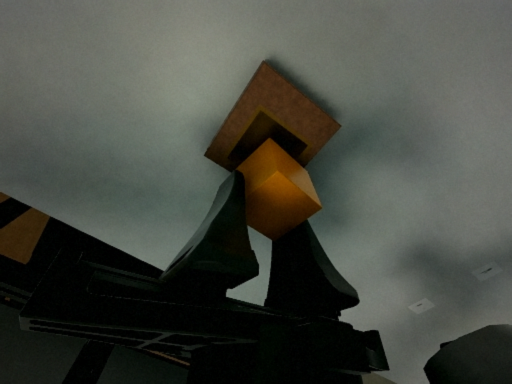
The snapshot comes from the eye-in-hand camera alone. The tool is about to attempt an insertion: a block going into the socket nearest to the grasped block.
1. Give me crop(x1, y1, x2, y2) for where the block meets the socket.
crop(150, 50, 360, 260)
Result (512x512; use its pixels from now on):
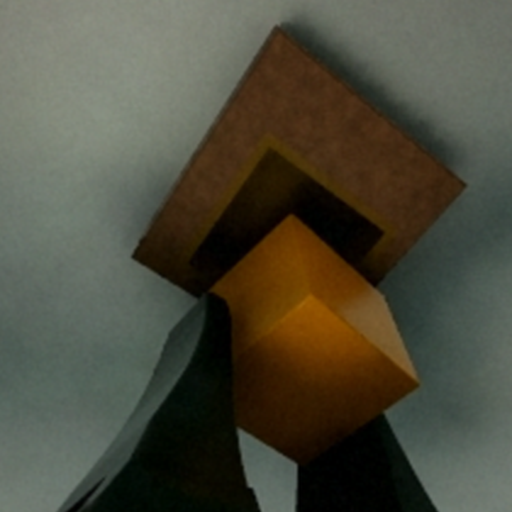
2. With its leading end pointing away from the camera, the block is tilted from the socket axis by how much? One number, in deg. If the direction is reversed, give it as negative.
-8
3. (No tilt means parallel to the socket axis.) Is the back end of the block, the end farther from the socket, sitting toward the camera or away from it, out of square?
Away from it
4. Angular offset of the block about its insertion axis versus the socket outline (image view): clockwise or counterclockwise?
clockwise
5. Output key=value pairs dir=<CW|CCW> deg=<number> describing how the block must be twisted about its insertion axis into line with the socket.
dir=CCW deg=9
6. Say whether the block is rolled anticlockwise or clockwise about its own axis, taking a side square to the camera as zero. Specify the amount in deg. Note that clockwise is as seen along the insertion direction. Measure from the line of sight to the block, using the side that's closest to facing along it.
anticlockwise, 35 degrees
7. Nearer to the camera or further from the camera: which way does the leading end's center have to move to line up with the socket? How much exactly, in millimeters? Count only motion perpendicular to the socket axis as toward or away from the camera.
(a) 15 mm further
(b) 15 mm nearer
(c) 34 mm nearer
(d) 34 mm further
b
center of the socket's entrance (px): (284, 248)
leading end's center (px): (289, 300)
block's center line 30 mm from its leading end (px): (301, 365)
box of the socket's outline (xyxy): [186, 145, 385, 334]
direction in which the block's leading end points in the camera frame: [-0.06, -0.62, 0.78]
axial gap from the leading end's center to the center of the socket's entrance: 4 mm
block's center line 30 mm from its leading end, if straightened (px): (294, 353)
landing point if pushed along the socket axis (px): (288, 293)
